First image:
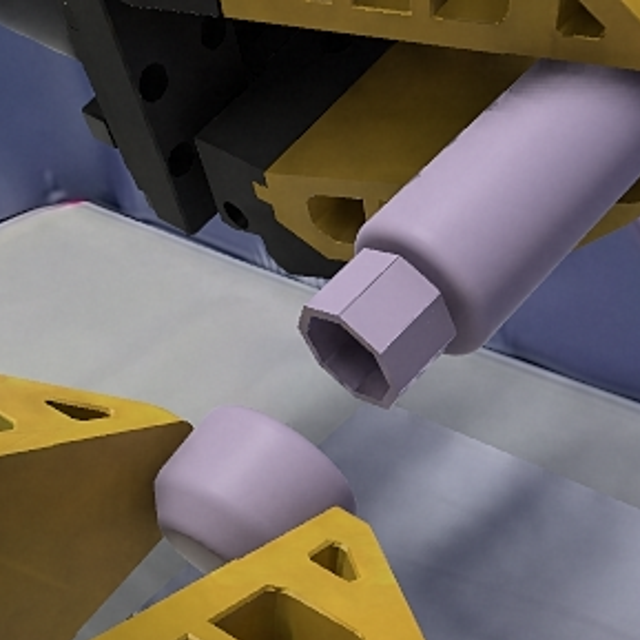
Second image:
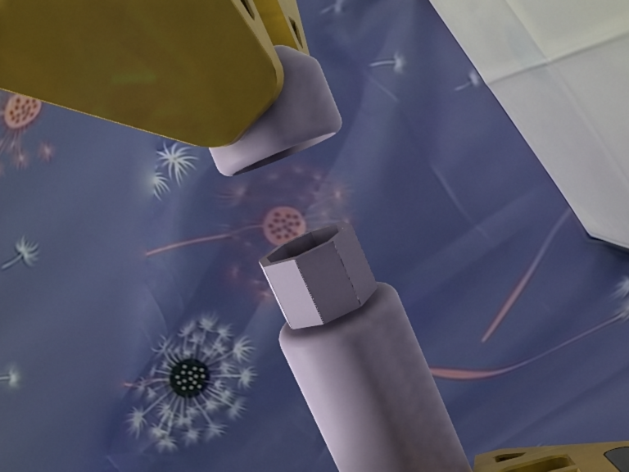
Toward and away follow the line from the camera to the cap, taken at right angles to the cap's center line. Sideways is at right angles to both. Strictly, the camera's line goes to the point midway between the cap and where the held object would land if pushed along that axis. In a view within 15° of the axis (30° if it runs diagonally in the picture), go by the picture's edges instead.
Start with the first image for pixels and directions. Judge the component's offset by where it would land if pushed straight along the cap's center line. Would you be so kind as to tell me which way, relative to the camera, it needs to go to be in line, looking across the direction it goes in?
Away from the camera

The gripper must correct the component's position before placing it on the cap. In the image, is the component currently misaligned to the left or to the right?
To the left

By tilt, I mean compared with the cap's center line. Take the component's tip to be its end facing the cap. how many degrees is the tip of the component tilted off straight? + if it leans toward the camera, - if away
-4°

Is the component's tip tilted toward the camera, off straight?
No.

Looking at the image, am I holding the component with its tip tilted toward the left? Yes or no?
Yes

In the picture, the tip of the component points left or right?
left
